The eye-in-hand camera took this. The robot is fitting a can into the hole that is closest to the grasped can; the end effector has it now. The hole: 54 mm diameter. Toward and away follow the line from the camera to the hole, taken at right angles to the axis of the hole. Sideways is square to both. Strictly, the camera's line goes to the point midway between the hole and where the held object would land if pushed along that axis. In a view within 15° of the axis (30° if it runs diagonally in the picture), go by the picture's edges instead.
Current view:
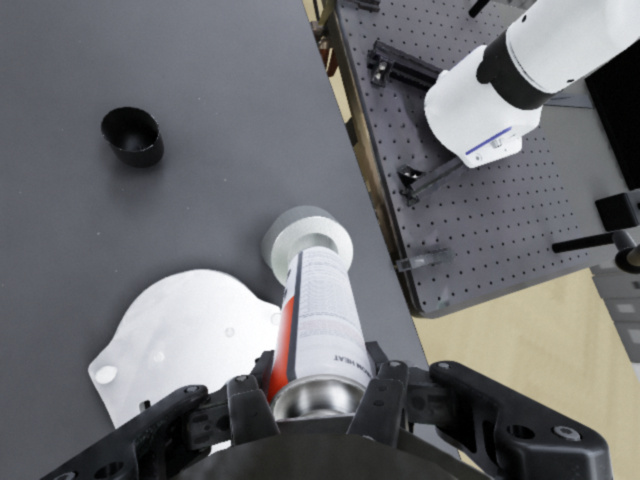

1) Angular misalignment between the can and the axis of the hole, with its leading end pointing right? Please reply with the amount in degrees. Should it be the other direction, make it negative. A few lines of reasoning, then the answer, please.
Leading end at (317, 271)
50 mm back along its center line: (318, 303)
If it were straight, that would be at (332, 302)
The difference has a component of 13.0 px left
At about 1.34 px/mm, that's 13.0 / 1.34 = 9.7 mm
Its rear end leans asin(9.7 / 50) = 11° that way, so its leading end points right
So: 11

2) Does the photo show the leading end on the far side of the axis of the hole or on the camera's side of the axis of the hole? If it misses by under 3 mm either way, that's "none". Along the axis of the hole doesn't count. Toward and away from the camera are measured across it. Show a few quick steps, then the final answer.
Leading end at (317, 271), hole at (313, 257)
Gap along the axis ≈ 37.4 mm
Pushed straight in, it lands at (308, 255)
Its miss has a component of 3.9 px towards the camera
Scale that way ≈ 0.86 px/mm
Offset = 3.9 / 0.86 = 4.5 mm
So: Camera's side

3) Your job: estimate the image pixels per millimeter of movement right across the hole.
1.0
